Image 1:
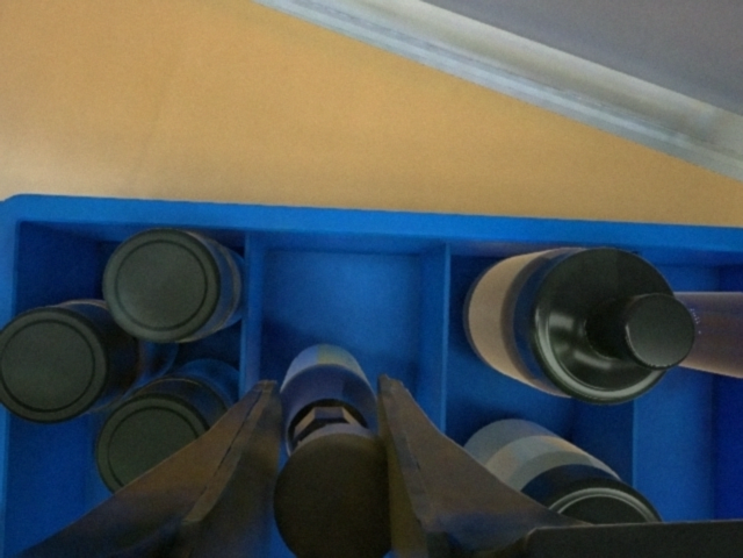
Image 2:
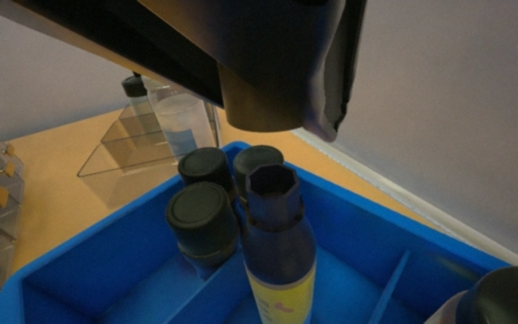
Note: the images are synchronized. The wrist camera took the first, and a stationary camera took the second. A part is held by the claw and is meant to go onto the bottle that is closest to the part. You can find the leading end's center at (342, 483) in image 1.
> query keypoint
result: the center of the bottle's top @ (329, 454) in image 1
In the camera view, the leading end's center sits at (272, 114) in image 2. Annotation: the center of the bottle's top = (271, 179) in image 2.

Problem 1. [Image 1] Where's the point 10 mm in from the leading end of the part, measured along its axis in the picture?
(341, 493)
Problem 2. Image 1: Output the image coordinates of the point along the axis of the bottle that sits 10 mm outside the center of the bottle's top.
(330, 464)
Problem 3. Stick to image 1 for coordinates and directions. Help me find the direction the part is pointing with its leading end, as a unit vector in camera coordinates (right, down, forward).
[-0.03, 0.13, 0.99]
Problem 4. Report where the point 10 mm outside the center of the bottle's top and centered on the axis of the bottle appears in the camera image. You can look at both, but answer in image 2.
(269, 158)
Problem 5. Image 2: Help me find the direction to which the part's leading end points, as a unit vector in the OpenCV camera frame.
[0.09, 0.86, 0.51]
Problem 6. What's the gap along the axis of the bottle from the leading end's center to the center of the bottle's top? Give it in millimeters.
27.0 mm
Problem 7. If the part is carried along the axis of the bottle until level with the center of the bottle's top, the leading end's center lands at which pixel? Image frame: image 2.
(277, 181)
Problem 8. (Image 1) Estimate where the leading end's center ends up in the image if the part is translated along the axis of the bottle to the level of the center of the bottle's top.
(338, 452)
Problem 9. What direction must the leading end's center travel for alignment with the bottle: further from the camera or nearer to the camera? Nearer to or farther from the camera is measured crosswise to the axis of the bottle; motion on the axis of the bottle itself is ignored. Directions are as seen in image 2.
further
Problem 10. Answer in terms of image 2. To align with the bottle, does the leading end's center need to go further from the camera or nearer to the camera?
further
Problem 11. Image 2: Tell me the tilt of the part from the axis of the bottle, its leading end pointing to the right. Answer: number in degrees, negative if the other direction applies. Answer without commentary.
-1.5
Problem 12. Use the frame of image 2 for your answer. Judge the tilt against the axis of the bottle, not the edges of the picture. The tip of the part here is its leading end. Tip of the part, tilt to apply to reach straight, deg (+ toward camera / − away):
-6.9°
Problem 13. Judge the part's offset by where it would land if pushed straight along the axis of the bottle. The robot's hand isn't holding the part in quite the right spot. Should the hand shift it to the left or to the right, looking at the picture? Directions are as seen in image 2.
It should shift it to the left.
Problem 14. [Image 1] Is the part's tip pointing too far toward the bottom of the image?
Yes
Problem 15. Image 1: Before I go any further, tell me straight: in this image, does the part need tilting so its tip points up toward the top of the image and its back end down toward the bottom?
Yes
